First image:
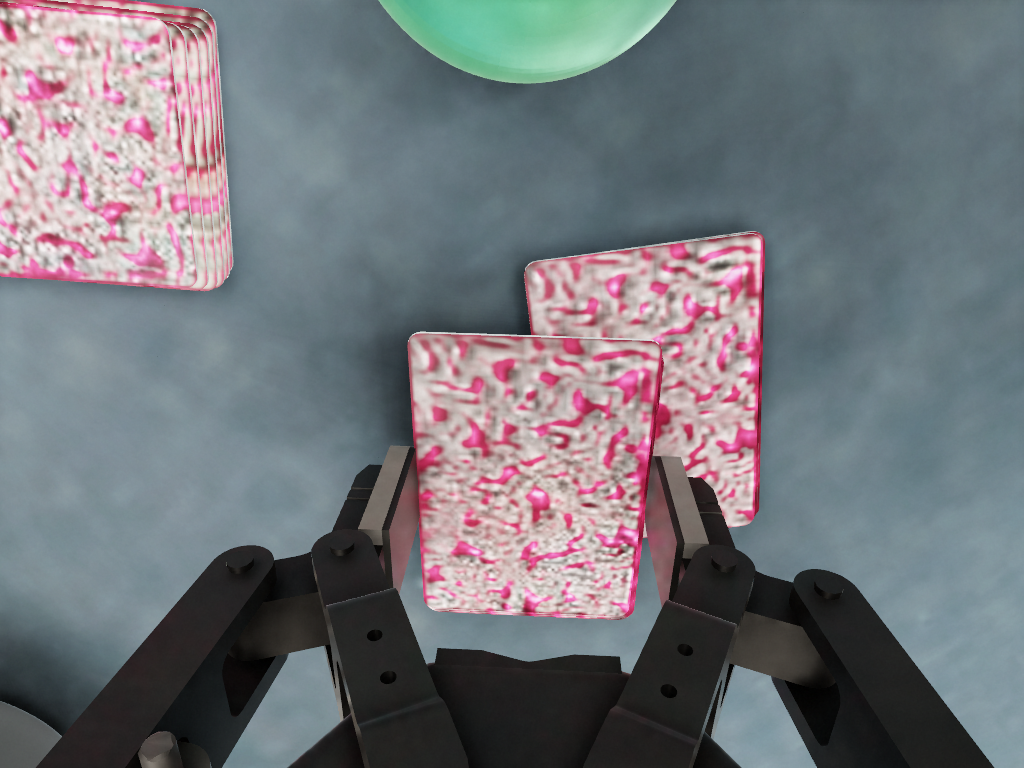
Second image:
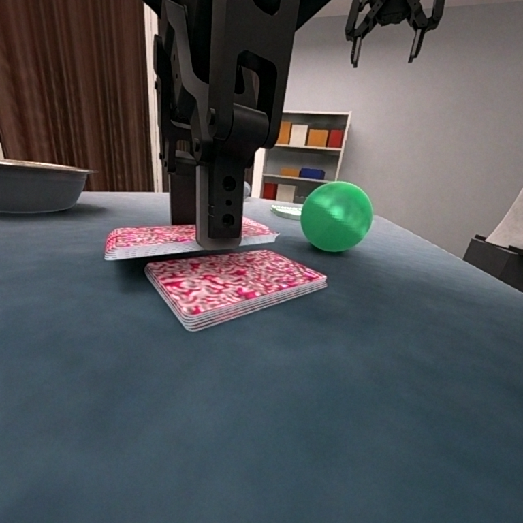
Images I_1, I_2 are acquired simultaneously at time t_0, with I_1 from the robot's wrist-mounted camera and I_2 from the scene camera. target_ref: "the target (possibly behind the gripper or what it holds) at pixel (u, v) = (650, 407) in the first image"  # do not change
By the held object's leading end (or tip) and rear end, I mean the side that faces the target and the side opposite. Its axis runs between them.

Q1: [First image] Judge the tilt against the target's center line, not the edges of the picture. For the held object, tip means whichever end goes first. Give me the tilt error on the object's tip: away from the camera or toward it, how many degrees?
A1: Toward the camera, 2°

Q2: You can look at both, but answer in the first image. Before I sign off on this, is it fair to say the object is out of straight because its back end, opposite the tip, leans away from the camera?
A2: Yes

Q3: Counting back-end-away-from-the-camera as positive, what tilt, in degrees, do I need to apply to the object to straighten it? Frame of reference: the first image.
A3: -2 degrees

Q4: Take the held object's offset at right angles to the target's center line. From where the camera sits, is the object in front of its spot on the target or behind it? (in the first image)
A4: behind

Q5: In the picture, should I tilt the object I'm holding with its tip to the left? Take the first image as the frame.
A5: Yes

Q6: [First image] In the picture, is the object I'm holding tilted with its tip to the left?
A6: No

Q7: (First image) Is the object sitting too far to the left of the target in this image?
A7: Yes

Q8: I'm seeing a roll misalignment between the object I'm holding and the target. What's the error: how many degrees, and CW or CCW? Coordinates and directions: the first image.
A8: 7° CW
